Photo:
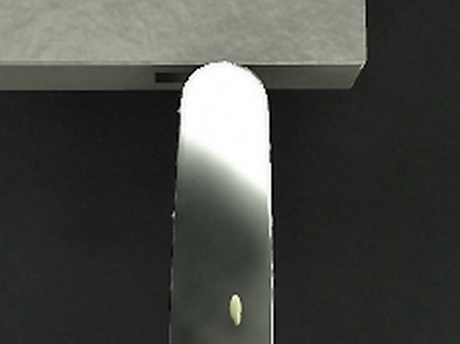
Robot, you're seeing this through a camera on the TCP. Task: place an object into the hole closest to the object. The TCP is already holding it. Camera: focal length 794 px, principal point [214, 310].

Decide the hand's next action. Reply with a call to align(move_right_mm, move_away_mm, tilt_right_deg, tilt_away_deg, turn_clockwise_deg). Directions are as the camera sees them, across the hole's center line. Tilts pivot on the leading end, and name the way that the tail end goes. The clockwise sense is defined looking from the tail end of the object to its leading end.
align(-2.9, 7.9, 1, -6, -6)

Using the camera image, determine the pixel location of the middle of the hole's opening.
[203, 77]

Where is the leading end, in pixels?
[223, 65]

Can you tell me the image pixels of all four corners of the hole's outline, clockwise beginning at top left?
[152, 72], [254, 72], [252, 82], [154, 83]

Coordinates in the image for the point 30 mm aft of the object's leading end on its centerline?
[222, 279]

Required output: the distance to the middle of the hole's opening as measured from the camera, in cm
12.5 cm

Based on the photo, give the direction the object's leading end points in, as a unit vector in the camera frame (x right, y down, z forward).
[0.01, -1.00, -0.04]

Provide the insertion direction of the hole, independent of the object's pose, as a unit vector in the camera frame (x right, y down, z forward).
[-0.01, -1.00, 0.06]

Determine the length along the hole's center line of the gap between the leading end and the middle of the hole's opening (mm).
1.2 mm

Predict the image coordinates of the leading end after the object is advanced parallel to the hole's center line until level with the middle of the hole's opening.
[223, 57]

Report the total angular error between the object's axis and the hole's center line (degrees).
6.1°
